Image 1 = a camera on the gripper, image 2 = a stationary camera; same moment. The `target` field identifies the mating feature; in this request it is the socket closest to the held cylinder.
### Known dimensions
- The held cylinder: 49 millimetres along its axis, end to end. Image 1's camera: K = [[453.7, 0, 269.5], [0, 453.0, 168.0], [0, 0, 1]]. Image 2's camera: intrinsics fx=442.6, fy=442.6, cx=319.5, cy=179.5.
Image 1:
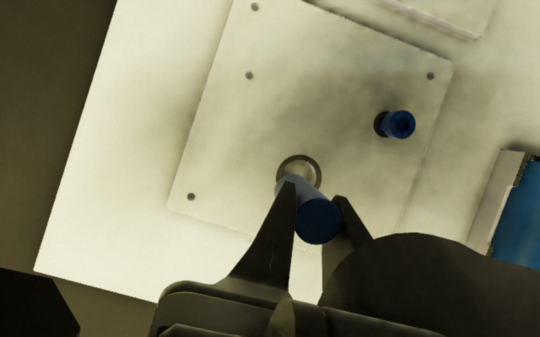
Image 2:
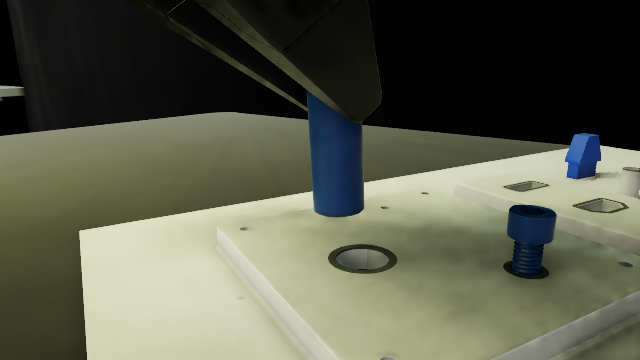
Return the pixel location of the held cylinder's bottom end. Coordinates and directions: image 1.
x=292, y=191

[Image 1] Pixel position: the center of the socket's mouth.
x=299, y=177

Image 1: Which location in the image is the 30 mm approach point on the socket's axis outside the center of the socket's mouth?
x=314, y=188

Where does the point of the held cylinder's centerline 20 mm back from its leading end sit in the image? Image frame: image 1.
x=301, y=202

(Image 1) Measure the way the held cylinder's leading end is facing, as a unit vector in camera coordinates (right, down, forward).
[-0.13, -0.15, 0.98]

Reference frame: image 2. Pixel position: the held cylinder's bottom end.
x=339, y=209

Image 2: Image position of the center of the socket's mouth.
x=362, y=257

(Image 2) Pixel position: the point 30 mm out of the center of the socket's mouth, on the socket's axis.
x=363, y=167

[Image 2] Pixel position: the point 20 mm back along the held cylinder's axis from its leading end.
x=336, y=147

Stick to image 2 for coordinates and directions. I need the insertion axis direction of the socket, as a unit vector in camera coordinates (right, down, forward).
[0.02, 0.97, 0.26]

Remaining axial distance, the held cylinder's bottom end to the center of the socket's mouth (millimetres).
16.2 mm

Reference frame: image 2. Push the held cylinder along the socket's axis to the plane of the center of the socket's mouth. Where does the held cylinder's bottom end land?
x=339, y=256

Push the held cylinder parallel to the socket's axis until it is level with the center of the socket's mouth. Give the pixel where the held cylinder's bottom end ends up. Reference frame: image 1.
x=285, y=186

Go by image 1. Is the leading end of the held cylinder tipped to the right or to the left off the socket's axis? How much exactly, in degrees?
right, 1°

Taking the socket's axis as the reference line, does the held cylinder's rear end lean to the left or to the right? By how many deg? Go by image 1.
left, 1°

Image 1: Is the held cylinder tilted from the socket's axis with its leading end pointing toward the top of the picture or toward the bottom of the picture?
up

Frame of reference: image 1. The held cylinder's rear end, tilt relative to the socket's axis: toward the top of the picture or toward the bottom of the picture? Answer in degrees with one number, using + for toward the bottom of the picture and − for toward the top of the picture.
2

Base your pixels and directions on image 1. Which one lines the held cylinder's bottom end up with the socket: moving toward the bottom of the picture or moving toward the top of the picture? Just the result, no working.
up

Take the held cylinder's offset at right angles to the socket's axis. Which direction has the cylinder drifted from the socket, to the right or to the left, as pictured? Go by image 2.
It has drifted to the left.

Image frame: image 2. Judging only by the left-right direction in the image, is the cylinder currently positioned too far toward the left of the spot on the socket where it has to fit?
Yes
